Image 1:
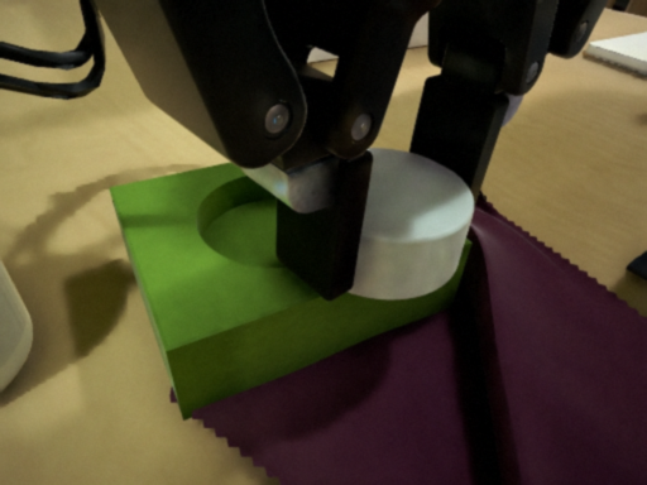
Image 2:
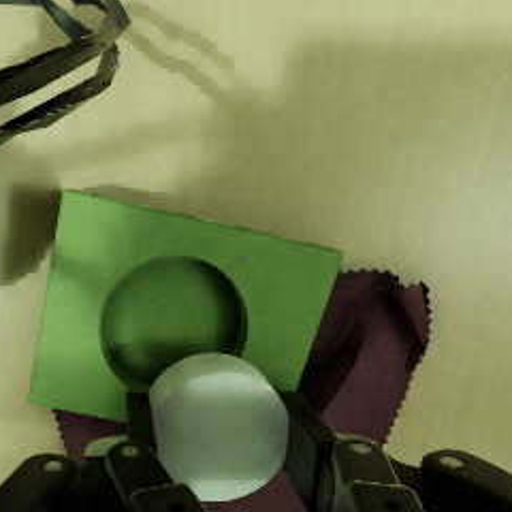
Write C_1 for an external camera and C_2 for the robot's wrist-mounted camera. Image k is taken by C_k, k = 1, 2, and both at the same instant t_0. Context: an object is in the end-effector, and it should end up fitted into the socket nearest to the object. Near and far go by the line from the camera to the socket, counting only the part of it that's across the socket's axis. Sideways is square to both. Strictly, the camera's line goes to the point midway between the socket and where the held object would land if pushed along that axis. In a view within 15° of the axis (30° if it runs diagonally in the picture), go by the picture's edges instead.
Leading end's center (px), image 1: (377, 243)
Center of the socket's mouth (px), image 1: (278, 213)
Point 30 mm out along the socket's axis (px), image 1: (277, 120)
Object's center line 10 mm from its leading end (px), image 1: (382, 214)
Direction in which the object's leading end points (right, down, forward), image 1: [-0.06, 0.78, 0.62]
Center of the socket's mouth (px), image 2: (173, 331)
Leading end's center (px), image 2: (208, 414)
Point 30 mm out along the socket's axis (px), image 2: (183, 361)
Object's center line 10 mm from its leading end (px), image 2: (213, 428)
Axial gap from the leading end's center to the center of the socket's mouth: 1 mm
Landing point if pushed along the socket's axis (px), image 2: (208, 413)
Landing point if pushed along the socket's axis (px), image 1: (377, 246)
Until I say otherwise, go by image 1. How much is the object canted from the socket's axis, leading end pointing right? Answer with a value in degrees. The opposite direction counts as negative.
0
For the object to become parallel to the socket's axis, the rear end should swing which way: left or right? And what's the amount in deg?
0°
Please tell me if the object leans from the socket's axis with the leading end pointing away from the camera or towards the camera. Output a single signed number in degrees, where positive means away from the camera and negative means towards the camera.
-1
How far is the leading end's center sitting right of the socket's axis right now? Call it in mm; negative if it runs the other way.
29
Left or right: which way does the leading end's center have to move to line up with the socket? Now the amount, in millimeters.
29 mm left
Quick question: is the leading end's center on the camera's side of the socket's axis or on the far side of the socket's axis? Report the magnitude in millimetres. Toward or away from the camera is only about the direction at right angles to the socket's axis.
12 mm to the camera's side
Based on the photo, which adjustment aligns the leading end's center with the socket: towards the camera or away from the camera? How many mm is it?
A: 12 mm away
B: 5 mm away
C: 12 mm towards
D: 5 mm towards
A
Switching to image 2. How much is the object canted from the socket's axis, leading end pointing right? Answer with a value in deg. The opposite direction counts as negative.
-1
